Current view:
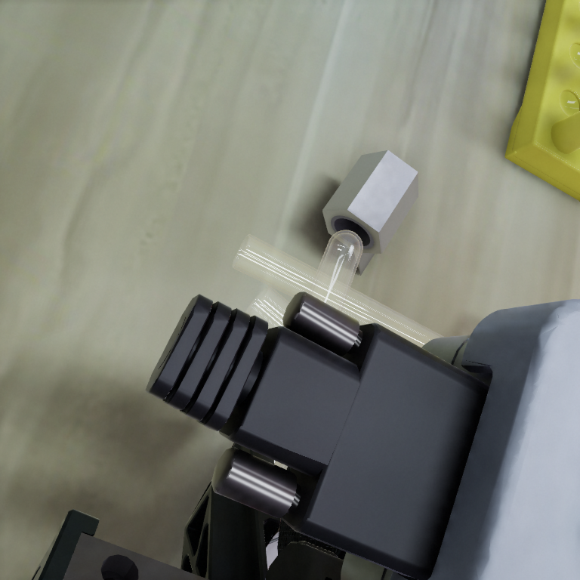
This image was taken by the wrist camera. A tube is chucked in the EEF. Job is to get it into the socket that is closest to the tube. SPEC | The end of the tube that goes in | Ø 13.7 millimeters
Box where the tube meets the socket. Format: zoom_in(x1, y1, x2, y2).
zoom_in(250, 160, 380, 290)
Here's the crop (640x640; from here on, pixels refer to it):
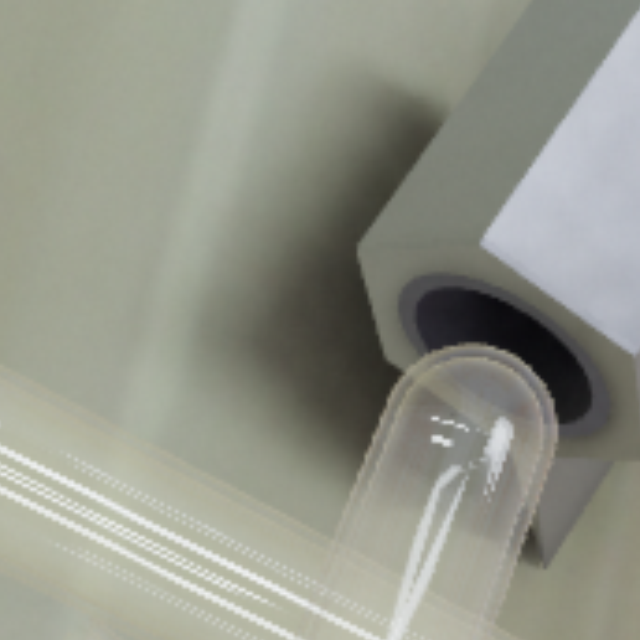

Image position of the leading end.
(495,360)

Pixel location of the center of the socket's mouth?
(502,357)

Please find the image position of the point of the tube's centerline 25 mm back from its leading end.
(394,631)

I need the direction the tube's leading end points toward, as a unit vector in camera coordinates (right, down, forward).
[0.35, -0.86, 0.38]

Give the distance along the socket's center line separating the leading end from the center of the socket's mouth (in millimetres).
1 mm

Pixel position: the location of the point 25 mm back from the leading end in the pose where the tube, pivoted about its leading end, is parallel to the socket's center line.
(331,605)

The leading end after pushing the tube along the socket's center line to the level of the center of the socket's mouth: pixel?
(502,350)

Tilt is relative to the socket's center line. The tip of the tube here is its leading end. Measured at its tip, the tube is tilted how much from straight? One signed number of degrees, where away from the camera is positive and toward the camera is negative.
+4°

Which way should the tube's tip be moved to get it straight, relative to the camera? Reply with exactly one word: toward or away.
toward

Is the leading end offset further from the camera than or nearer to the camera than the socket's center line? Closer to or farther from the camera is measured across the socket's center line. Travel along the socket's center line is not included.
Nearer

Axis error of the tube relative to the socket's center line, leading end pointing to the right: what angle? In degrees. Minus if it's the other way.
-12

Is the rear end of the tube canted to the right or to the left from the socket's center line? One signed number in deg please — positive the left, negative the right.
-12

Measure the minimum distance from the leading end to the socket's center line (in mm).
1 mm
